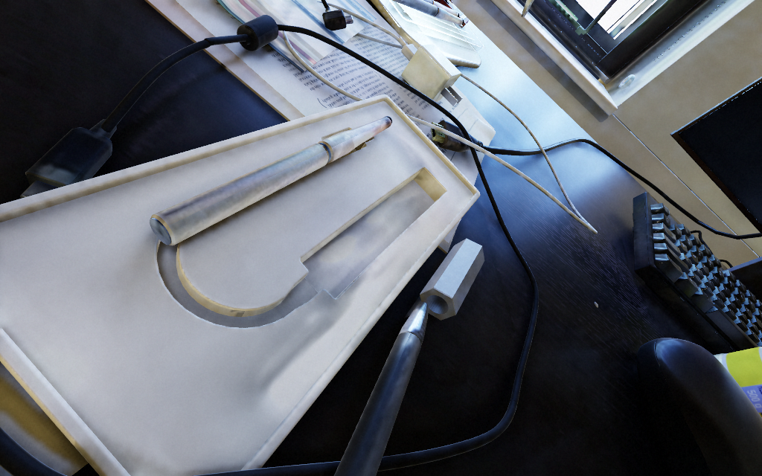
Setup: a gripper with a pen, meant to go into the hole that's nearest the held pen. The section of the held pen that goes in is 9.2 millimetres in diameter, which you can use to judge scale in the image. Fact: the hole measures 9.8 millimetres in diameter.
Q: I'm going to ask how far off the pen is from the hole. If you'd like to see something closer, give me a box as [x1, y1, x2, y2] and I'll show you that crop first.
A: [370, 250, 480, 360]
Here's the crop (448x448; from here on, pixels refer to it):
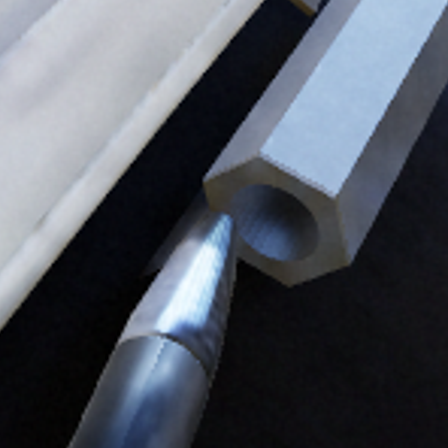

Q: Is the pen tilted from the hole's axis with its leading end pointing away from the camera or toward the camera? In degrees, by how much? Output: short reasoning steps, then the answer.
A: If it were straight, the pen would be seen about 48° from end-on
It's seen about 40° from end-on
Its rear end leans 48 - 40 = 8° toward the camera, so its leading end points away from the camera
=> away, 8°

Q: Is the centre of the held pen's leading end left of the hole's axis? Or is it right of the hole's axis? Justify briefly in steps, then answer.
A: Leading end at (218, 227), hole at (274, 223)
Gap along the axis ≈ 4.6 mm
Pushed straight in, it lands at (237, 200)
Its miss has a component of 43.3 px left
Scale that way ≈ 9.86 px/mm
Offset = 43.3 / 9.86 = 4.4 mm
=> left

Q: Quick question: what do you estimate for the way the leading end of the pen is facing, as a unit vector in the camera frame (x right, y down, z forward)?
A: [0.35, -0.43, 0.83]

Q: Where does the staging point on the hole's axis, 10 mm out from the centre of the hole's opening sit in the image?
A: (235, 285)
